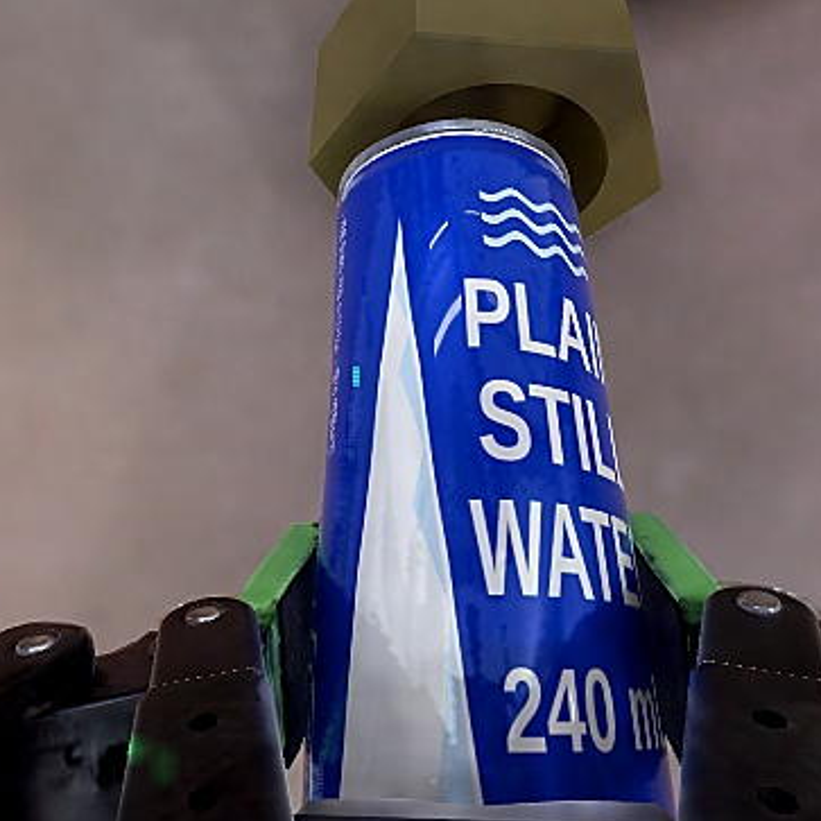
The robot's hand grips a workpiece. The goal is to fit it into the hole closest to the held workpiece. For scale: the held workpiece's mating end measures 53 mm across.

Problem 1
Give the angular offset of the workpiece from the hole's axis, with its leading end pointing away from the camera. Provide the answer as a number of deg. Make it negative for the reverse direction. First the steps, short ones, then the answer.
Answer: If it were straight, the workpiece would be seen about 49° from end-on
It's seen about 49° from end-on
Its back end leans 49 - 49 = 0°
Final answer: 0

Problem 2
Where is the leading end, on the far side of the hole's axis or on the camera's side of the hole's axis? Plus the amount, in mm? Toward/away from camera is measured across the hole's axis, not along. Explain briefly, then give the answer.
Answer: Leading end at (452, 201), hole at (489, 178)
Gap along the axis ≈ 10.2 mm
Pushed straight in, it lands at (451, 168)
Its miss has a component of 13.8 px towards the camera
Scale that way ≈ 2.98 px/mm
Offset = 13.8 / 2.98 = 4.6 mm
Final answer: 4.6 mm to the camera's side

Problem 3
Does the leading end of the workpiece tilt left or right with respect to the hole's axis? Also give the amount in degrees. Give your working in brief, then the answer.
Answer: Leading end at (452, 201)
50 mm back along its center line: (462, 405)
If it were straight, that would be at (461, 405)
The difference has a component of 1.6 px right
At about 5.3 px/mm, that's 1.6 / 5.3 = 0.3 mm
Its back end leans asin(0.3 / 50) = 0° that way
Final answer: 0 degrees

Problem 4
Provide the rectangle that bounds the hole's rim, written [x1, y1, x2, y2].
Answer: [374, 84, 607, 248]

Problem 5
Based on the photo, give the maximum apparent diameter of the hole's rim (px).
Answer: 234

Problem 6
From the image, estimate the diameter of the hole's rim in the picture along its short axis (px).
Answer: 164

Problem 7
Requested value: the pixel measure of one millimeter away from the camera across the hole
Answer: 2.9

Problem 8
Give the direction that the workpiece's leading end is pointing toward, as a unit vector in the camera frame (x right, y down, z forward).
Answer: [0.00, -0.87, 0.49]

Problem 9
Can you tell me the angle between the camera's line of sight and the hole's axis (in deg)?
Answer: 47

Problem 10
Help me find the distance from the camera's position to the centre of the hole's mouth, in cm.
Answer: 16.6 cm
